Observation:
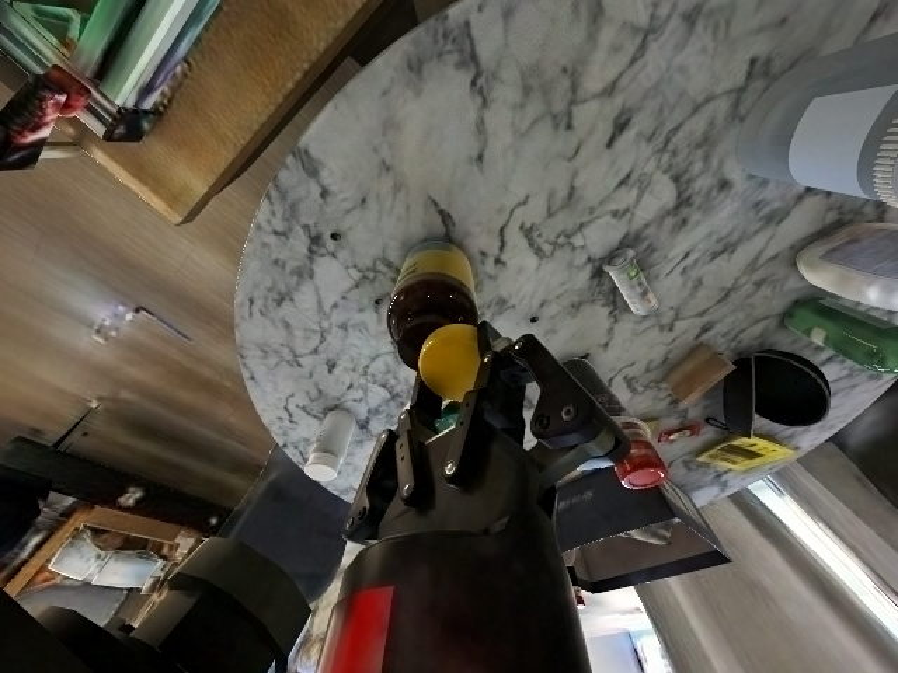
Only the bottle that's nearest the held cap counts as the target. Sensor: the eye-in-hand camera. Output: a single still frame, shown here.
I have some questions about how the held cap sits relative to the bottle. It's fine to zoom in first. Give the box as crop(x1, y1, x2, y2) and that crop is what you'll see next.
crop(360, 260, 580, 480)
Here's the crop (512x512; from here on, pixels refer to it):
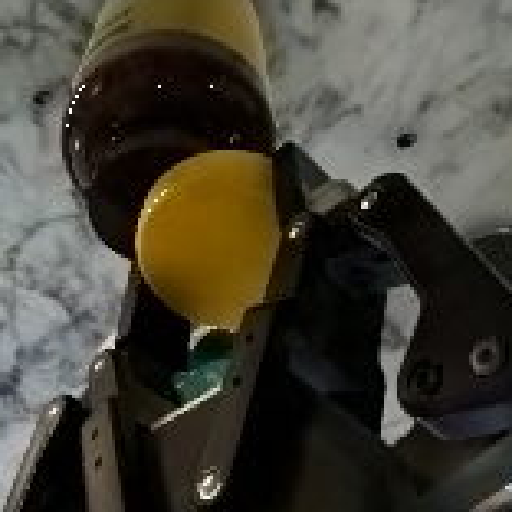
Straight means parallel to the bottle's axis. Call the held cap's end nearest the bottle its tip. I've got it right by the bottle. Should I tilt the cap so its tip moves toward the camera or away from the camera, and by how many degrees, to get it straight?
Tip toward the camera, 5°
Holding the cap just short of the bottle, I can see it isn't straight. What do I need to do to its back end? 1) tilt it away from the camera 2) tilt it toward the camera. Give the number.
1
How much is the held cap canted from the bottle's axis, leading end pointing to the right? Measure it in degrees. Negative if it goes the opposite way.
7
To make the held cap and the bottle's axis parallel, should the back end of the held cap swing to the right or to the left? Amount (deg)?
7 degrees right
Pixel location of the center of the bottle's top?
x=163, y=210
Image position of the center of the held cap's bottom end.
x=233, y=232
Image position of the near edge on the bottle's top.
x=162, y=144
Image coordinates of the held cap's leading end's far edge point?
x=228, y=304
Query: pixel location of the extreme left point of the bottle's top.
x=85, y=209
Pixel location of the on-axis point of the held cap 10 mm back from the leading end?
x=230, y=251
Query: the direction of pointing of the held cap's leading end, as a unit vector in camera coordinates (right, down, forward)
[0.12, -0.48, 0.87]
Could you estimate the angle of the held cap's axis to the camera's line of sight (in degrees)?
34
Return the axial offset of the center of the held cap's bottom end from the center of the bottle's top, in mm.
12.0
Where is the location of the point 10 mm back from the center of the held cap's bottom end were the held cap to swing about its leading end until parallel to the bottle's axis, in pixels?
x=234, y=253
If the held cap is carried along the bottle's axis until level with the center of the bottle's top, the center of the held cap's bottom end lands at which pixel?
x=231, y=208
